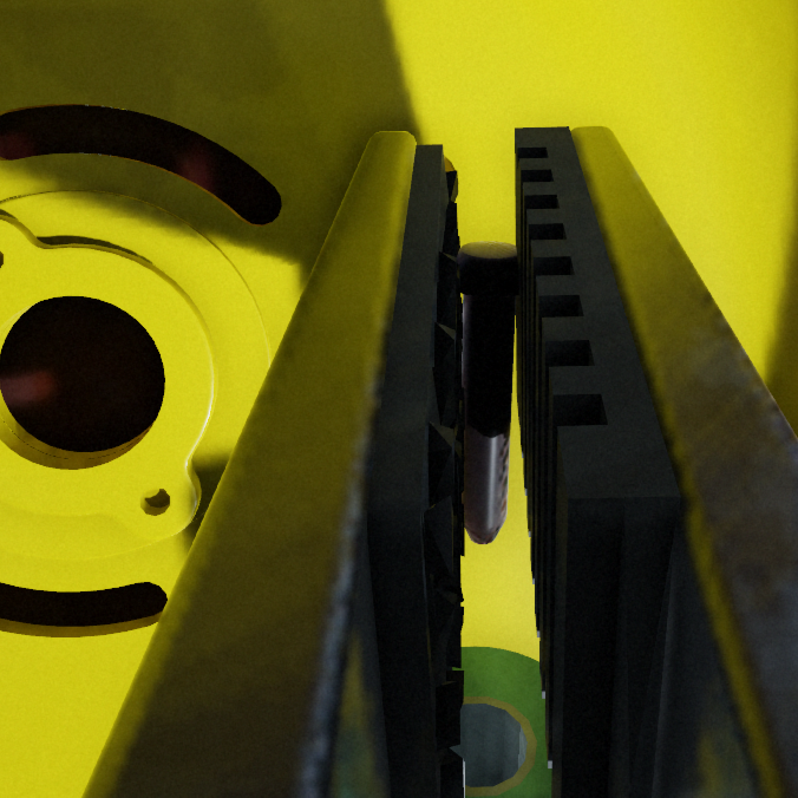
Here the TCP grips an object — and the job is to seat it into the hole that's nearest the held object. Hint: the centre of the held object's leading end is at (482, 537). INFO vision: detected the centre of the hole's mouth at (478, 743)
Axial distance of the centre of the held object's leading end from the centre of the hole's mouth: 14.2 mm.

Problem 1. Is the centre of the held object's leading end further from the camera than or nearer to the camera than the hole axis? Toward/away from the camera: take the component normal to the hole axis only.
Further

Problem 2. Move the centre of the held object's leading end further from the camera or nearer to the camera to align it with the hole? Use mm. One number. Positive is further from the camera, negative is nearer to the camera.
-6.7

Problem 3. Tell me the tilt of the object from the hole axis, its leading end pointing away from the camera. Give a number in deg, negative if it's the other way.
-6

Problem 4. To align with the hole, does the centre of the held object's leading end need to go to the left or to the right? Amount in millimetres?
0.3 mm right

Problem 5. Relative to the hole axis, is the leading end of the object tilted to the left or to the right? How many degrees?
0 deg
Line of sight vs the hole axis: 41 deg
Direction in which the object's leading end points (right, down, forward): [-0.03, 0.98, 0.20]
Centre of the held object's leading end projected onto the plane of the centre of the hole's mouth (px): (477, 675)
